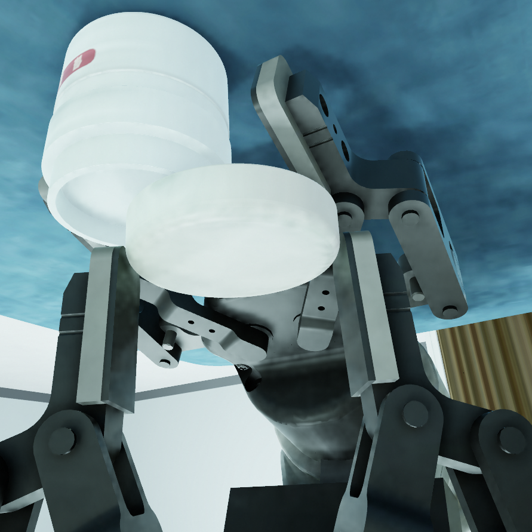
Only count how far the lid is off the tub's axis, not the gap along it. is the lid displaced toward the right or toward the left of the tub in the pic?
toward the right

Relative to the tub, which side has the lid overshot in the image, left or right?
Right
